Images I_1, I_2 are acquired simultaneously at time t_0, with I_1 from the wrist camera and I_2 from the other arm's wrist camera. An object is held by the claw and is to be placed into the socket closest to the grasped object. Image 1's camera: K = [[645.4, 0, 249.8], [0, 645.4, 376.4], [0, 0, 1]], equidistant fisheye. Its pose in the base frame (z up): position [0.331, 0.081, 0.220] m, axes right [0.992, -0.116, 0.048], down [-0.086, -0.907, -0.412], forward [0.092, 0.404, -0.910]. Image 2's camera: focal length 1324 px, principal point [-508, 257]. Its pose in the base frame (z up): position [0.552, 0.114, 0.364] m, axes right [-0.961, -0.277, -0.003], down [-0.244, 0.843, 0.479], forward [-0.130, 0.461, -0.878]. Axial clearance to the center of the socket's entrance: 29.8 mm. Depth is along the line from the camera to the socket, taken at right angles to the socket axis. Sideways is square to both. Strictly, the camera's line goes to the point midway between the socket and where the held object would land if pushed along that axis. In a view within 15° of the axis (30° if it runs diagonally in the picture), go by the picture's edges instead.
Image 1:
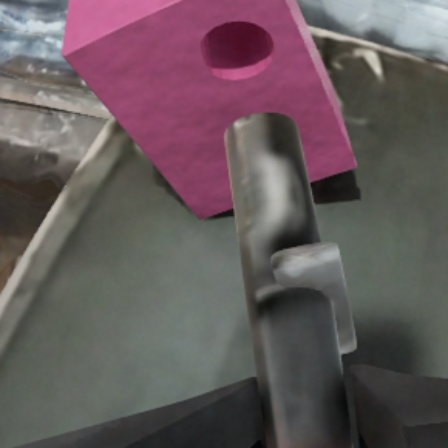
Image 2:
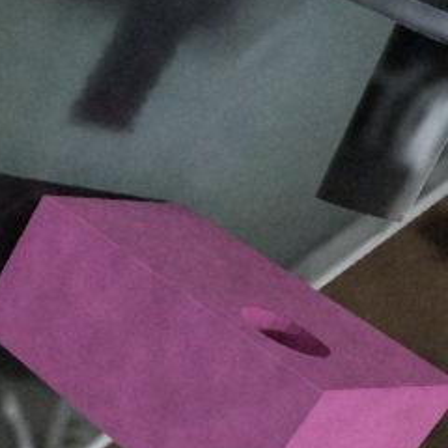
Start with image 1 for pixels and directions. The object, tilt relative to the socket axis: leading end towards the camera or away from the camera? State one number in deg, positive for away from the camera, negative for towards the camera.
-9.9
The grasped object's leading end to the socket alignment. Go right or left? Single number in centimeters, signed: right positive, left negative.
-0.2
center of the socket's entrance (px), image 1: [236, 51]
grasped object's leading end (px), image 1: [260, 132]
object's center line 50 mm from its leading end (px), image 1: [296, 354]
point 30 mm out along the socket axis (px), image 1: [251, 133]
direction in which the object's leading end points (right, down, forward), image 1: [-0.13, -0.96, 0.24]
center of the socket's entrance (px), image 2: [285, 331]
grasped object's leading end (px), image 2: [357, 209]
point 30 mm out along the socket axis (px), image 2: [367, 211]
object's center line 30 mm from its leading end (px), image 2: [426, 68]
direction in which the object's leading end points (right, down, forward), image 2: [-0.25, 0.92, 0.31]
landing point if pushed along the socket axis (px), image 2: [277, 329]
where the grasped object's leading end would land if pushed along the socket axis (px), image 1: [245, 50]
